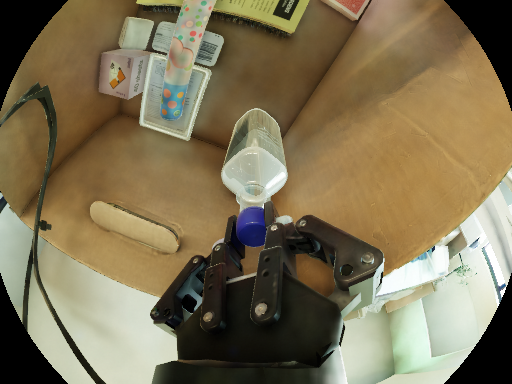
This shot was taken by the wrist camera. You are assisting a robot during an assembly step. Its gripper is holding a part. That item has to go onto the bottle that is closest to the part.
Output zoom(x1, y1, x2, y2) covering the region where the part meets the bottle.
zoom(200, 180, 300, 280)
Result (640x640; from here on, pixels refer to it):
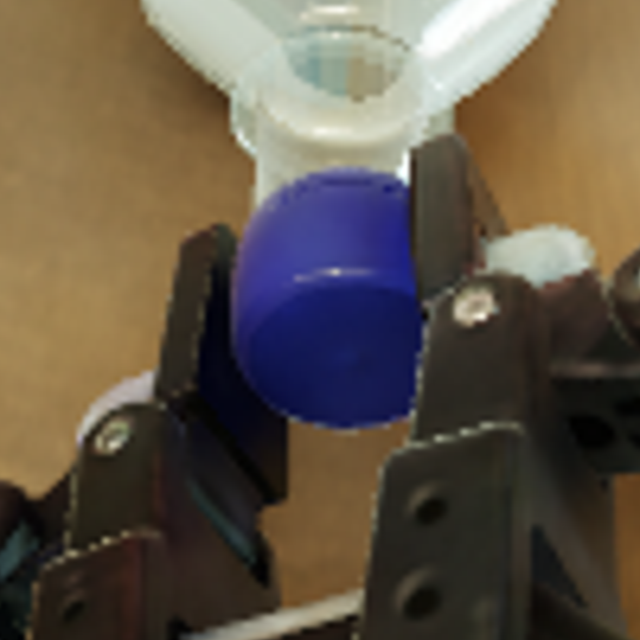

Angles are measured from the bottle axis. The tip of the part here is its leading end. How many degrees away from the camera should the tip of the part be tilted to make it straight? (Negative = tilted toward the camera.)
-13°

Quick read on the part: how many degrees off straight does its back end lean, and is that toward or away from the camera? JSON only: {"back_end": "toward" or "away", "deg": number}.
{"back_end": "toward", "deg": 13}

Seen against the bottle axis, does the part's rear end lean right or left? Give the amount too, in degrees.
right, 3°
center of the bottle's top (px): [335, 211]
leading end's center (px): [345, 247]
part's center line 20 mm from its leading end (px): [350, 350]
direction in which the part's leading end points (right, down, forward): [-0.04, -0.53, 0.85]
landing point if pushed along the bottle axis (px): [347, 212]
